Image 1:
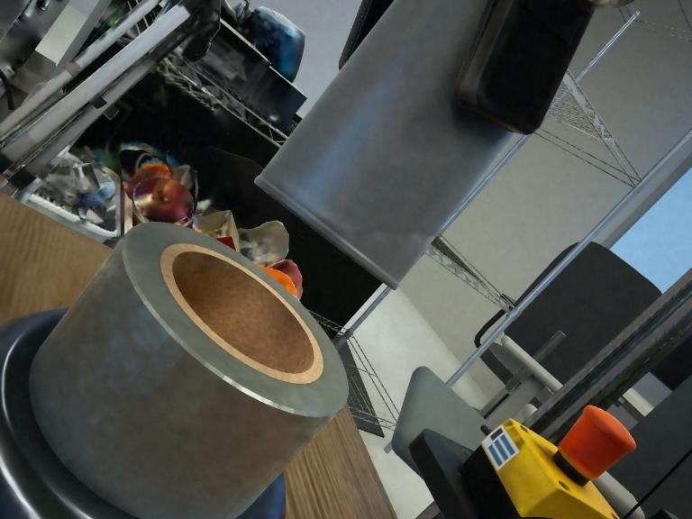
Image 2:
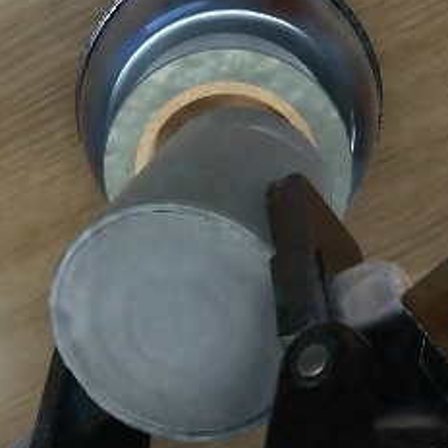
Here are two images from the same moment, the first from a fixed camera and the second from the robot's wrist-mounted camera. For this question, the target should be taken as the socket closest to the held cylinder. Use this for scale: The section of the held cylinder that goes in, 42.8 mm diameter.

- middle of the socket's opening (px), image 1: (247, 309)
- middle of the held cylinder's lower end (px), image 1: (324, 237)
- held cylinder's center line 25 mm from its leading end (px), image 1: (387, 155)
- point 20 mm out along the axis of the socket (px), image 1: (296, 251)
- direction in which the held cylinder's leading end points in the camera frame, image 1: [-0.61, 0.79, 0.02]
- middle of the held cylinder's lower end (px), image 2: (240, 193)
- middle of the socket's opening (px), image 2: (227, 172)
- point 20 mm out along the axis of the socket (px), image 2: (227, 194)
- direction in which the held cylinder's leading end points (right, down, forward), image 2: [0.22, -0.28, 0.93]
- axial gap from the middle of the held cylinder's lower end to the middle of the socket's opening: 28.1 mm
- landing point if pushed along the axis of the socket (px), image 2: (238, 162)
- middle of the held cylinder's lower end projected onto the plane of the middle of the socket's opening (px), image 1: (253, 320)

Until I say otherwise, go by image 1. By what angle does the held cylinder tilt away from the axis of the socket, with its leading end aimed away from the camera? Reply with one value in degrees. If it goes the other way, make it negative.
-11

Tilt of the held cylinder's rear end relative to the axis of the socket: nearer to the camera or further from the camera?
further

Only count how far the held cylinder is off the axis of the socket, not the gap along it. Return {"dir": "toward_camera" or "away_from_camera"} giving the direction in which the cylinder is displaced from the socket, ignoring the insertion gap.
{"dir": "toward_camera"}

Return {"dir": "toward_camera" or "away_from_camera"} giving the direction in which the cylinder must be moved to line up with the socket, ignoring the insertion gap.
{"dir": "away_from_camera"}

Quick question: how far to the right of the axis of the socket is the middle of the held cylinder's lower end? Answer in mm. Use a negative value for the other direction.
3.0

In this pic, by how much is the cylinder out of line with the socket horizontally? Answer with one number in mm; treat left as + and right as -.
-3.0 mm
